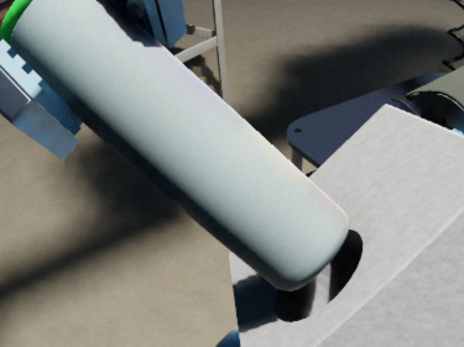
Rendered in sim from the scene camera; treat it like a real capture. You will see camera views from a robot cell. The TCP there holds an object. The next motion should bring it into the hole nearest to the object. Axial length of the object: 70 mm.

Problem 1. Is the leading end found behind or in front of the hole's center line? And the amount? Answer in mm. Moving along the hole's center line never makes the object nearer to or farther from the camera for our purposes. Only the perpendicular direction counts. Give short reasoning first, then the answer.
Leading end at [316, 255], hole at [316, 274]
Gap along the axis ≈ 3.7 mm
Pushed straight in, it lands at [329, 266]
Its miss has a component of 3.7 px toward the viewer
Scale that way ≈ 2.51 px/mm
Offset = 3.7 / 2.51 = 1.5 mm
Answer: In front, 1.5 mm
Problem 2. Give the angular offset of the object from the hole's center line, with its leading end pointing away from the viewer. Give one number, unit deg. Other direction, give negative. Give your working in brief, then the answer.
If it were straight, the object would be seen about 63° from end-on
It's seen about 71° from end-on
Its tail end leans 71 - 63 = 8° away from the viewer, so its leading end points toward the viewer
Answer: -8
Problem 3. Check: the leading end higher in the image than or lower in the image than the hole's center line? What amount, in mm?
Higher, 2.7 mm
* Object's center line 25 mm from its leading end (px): [215, 166]
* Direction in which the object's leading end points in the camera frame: [0.72, 0.67, 0.18]
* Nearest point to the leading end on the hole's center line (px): [304, 263]
